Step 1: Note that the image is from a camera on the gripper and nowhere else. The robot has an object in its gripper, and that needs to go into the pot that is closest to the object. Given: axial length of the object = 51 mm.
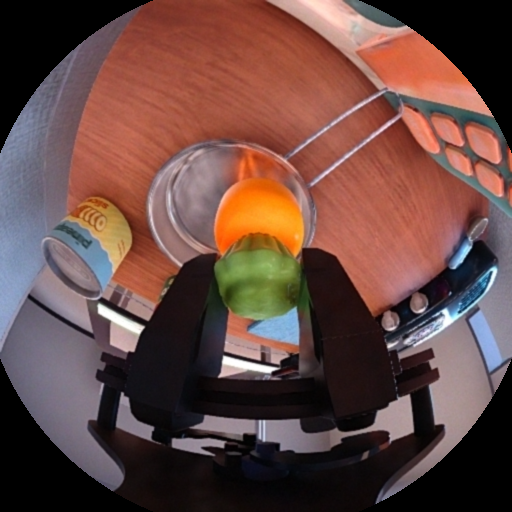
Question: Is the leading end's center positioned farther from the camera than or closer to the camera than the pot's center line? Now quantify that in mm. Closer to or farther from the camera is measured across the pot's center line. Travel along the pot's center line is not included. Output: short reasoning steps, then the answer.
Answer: Leading end at (259,212), pot at (227,229)
Gap along the axis ≈ 5.8 mm
Pushed straight in, it lands at (259,207)
Its miss has a component of 26.5 px closer to the camera
Scale that way ≈ 1.61 px/mm
Offset = 26.5 / 1.61 = 16.5 mm
=> 16.5 mm closer

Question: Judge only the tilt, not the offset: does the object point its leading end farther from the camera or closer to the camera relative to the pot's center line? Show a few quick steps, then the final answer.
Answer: Leading end at (259,212)
50 mm back along its center line: (257,306)
If it were straight, that would be at (260,299)
The difference has a component of 7.8 px farther from the camera
At about 1.95 px/mm, that's 7.8 / 1.95 = 4.0 mm
Its back end leans asin(4.0 / 50) = 5° that way, so its leading end points closer to the camera
=> Closer

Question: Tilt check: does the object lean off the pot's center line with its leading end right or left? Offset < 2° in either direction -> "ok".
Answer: ok

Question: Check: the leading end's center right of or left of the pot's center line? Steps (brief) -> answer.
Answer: Leading end at (259,212), pot at (227,229)
Gap along the axis ≈ 5.8 mm
Pushed straight in, it lands at (259,207)
Its miss has a component of 29.0 px right
Scale that way ≈ 1.89 px/mm
Offset = 29.0 / 1.89 = 15.3 mm
=> Right

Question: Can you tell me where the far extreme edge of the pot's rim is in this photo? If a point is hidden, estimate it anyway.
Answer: (224,283)

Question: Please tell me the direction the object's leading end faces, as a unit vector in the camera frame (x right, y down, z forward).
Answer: [0.02, -0.72, 0.69]

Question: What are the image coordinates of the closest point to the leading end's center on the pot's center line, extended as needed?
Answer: (225,236)
